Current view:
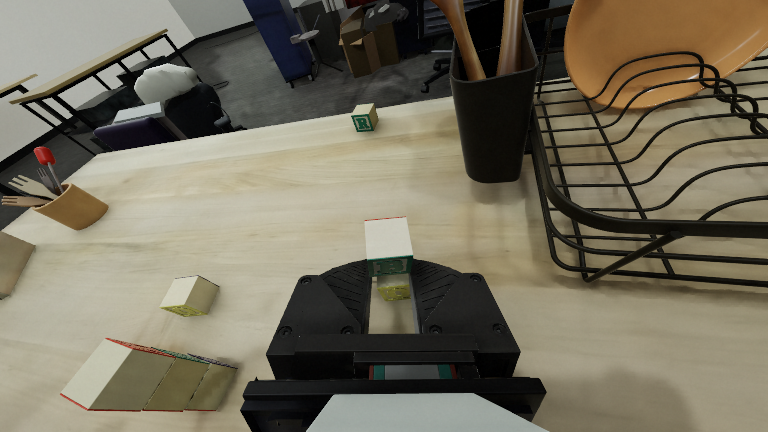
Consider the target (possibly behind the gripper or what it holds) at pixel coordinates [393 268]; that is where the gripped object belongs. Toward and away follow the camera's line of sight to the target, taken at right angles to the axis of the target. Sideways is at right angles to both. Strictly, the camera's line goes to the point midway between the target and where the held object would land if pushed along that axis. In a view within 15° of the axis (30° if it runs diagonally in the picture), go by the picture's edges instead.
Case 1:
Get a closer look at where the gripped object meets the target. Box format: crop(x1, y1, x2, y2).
crop(350, 220, 450, 320)
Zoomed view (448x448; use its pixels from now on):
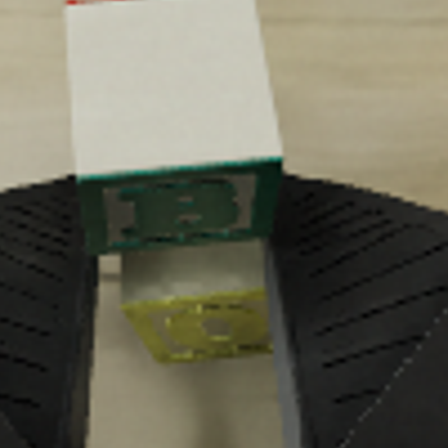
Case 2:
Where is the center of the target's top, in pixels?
(196, 218)
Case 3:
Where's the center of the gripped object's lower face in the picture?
(169, 162)
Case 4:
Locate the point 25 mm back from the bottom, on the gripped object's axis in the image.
(169, 89)
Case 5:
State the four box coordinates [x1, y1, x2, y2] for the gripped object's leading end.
[77, 76, 270, 257]
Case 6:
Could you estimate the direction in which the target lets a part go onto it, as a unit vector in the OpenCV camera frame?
[0.24, 0.61, 0.76]
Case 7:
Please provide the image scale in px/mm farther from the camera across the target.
4.9
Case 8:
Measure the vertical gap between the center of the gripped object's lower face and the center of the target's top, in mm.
20.3 mm
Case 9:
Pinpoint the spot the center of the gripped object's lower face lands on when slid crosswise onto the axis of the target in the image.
(171, 164)
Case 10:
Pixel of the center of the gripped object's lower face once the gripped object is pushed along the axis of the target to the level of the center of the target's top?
(195, 217)
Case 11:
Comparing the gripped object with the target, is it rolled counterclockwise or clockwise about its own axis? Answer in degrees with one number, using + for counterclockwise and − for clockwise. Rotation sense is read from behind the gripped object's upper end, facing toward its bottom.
4
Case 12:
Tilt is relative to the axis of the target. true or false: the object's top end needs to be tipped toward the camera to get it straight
false
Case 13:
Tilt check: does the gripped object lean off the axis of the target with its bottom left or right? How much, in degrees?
Left, 10 deg
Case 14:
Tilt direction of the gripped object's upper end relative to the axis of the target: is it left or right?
Right
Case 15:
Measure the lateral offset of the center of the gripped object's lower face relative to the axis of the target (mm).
0.5 mm
